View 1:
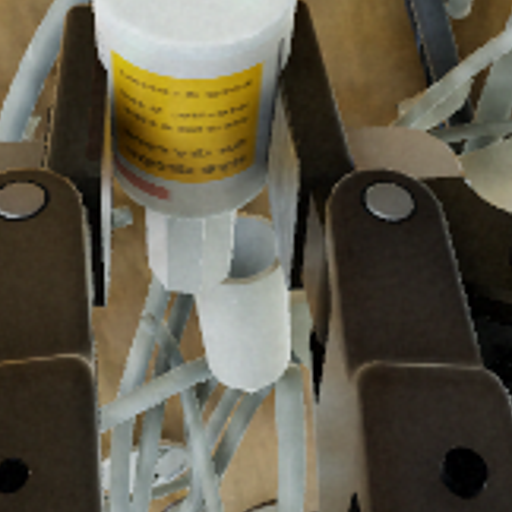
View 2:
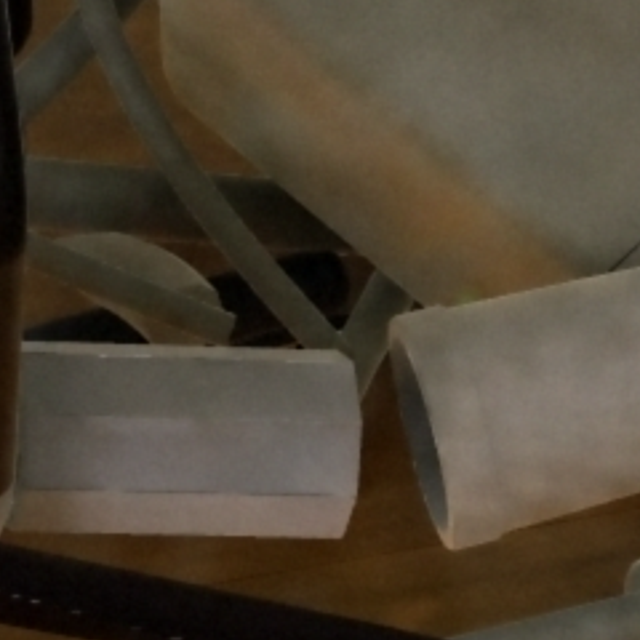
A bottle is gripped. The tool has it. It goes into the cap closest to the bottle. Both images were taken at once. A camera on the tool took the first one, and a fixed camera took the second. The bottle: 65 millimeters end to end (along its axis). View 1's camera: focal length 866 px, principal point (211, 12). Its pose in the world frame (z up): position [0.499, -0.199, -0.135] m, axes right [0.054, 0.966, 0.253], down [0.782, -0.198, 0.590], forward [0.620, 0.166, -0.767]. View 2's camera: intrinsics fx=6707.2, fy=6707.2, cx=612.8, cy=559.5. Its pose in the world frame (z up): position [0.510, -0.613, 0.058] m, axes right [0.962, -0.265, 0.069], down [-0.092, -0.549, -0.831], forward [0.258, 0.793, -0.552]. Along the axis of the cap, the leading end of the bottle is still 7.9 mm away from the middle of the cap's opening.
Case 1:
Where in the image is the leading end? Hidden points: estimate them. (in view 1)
(190, 256)

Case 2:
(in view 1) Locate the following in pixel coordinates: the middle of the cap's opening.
(236, 247)

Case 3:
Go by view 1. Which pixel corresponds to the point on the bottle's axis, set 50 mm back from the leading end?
(193, 57)

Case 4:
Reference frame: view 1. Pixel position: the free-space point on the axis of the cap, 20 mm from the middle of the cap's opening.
(226, 162)

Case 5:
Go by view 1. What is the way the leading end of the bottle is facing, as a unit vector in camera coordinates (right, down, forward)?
[-0.02, 0.73, 0.68]

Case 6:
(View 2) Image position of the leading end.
(339, 443)

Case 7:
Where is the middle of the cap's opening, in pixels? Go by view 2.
(420, 434)

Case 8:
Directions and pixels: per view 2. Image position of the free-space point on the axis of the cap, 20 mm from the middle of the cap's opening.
(179, 495)

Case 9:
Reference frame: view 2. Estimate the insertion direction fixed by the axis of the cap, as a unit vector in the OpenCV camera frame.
[0.96, -0.25, 0.15]

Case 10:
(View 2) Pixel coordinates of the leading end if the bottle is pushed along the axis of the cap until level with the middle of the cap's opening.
(436, 419)

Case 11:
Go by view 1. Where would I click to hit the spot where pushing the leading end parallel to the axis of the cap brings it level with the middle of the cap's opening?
(195, 289)

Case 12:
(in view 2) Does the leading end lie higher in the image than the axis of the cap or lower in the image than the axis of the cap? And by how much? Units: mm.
Higher, 0.9 mm

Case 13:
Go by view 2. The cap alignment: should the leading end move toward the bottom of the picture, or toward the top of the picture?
Down

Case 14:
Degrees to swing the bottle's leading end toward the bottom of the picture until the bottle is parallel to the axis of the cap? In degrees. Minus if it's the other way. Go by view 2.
-15

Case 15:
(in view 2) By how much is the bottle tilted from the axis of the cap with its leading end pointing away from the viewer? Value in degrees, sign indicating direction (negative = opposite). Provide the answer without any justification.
7

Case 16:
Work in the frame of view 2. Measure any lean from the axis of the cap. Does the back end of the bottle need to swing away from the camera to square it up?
Yes

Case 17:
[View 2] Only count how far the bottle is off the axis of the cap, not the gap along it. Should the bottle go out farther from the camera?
Yes

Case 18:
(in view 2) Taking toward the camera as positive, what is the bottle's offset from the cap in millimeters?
12.4 mm
